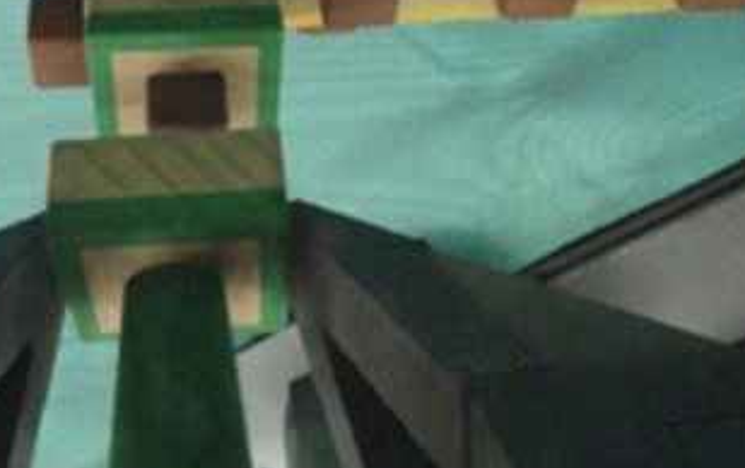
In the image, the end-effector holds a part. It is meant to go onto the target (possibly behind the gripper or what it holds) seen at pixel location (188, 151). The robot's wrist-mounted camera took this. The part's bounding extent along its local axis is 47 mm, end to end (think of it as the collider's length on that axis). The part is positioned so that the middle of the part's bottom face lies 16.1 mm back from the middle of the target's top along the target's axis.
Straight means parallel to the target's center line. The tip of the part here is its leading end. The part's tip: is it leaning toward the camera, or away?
toward
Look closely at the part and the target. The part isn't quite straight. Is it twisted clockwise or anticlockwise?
anticlockwise
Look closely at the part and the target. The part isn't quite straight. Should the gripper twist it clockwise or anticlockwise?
clockwise
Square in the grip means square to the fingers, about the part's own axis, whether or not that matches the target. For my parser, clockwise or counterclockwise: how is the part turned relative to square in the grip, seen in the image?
counterclockwise
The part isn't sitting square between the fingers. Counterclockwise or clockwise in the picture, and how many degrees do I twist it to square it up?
Clockwise, 2.0°
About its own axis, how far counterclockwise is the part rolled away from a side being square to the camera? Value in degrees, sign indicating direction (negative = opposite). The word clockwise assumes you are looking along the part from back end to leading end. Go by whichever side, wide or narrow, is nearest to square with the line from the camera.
3.2
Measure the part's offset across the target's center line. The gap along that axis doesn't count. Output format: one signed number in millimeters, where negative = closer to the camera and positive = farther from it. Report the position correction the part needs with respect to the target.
9.3
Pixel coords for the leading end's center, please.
[171, 194]
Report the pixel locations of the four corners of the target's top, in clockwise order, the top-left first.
[146, 126], [228, 123], [227, 174], [151, 178]
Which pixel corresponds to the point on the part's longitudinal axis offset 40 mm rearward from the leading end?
[179, 456]
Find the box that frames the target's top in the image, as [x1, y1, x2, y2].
[146, 123, 228, 178]
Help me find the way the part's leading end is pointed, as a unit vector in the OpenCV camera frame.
[-0.02, -0.84, 0.55]
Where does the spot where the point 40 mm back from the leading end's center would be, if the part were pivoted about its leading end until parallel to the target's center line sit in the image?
[178, 446]
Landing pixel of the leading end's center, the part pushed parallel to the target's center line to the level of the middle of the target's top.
[169, 112]
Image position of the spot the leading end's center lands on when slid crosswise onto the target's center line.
[191, 232]
